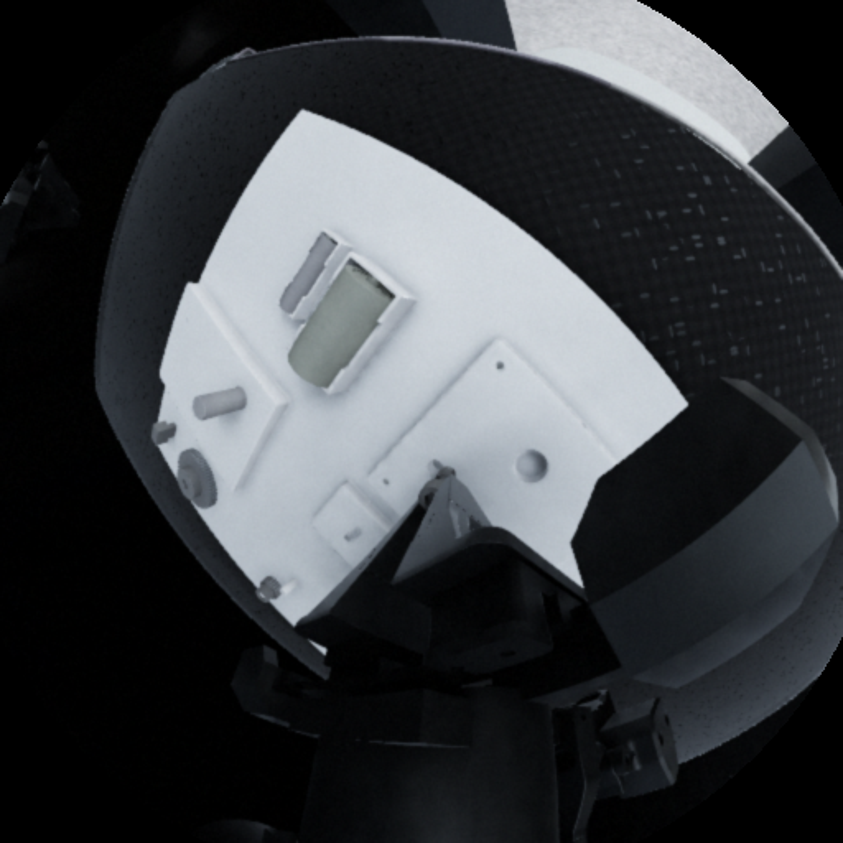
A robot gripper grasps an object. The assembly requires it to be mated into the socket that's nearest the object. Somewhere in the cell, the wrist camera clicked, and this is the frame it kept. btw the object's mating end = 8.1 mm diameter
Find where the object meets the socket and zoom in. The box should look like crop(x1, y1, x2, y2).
crop(350, 370, 520, 540)
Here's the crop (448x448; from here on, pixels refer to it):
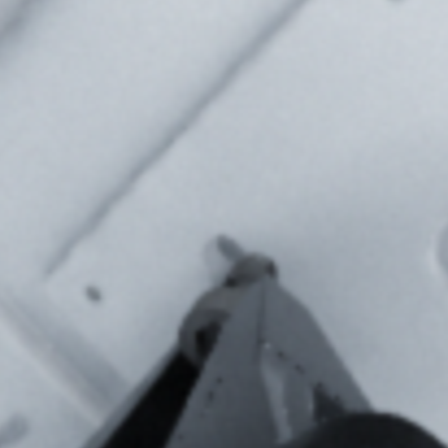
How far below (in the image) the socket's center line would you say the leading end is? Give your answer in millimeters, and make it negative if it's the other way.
-2.3
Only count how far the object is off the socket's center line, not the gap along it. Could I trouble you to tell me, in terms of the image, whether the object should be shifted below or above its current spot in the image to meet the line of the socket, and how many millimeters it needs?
Below, 2.3 mm
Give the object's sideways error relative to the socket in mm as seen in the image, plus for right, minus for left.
+9.5 mm
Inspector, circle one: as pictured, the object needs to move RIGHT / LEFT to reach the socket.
Left
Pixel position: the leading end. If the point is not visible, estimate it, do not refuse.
(256, 271)
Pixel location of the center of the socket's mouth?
(223, 258)
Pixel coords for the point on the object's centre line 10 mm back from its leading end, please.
(243, 294)
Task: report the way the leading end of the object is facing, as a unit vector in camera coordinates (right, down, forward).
[0.29, -0.26, 0.92]
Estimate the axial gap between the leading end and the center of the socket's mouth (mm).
9.5
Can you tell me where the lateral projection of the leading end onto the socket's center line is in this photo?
(207, 275)
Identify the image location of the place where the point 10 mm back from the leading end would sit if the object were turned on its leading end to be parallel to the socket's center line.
(240, 292)
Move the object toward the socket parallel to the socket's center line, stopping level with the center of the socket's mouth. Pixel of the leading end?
(269, 253)
